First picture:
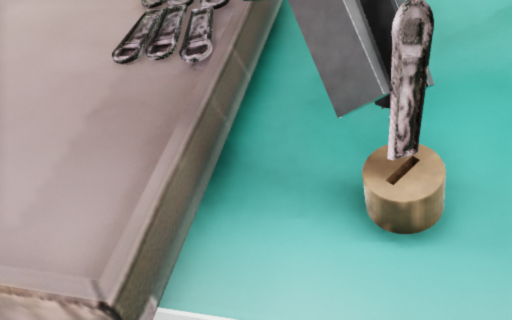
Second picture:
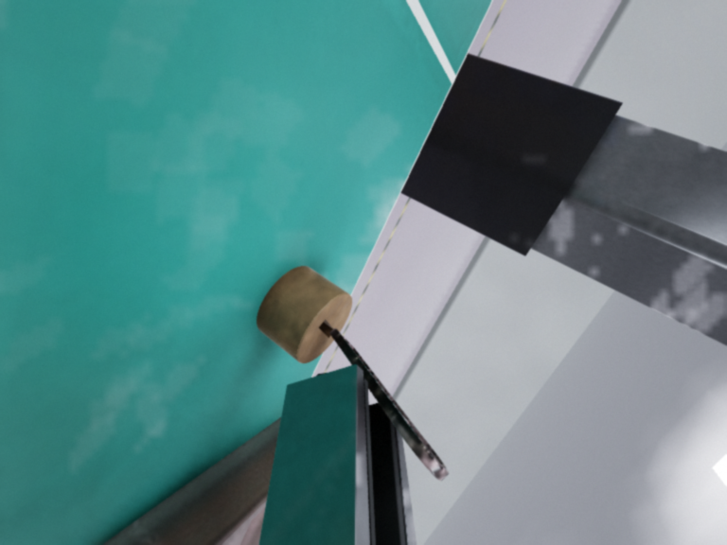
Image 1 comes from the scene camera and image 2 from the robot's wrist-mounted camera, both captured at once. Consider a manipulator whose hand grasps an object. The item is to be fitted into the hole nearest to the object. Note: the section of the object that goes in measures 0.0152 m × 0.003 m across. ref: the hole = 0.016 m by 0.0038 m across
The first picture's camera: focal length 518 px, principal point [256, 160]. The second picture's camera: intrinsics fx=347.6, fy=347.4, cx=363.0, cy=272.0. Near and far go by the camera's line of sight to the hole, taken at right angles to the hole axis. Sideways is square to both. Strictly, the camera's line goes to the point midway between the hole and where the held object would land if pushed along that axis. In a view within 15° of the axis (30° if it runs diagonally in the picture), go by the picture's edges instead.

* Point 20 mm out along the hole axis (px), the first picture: [401, 133]
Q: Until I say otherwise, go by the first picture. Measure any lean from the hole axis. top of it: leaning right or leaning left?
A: right
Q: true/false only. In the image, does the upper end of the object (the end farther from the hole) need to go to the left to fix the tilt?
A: true
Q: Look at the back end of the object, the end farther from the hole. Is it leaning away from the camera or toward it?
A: Away
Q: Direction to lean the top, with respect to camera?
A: Toward the camera.
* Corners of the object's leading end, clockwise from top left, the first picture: [386, 158], [411, 151], [418, 153], [393, 160]
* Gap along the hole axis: 7.6 mm
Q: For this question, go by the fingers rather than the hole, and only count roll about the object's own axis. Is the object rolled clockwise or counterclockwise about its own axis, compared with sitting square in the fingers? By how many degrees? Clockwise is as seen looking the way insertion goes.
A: 1° clockwise
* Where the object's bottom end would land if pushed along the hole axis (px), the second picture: [326, 329]
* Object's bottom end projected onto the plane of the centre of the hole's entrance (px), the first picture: [403, 169]
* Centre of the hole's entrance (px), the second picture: [327, 329]
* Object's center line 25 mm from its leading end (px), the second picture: [377, 387]
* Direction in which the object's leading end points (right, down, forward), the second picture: [-0.48, -0.43, 0.77]
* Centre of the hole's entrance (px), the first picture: [403, 170]
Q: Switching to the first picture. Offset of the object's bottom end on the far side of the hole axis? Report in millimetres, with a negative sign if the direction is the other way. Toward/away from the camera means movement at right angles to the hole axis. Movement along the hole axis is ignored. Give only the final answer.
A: 0.5
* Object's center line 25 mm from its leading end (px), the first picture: [408, 89]
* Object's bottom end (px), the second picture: [342, 340]
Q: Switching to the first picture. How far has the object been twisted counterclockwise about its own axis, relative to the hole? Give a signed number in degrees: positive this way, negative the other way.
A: -1
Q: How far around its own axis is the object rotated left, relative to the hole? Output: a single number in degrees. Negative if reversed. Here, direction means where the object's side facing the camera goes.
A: 1
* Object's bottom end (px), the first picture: [402, 155]
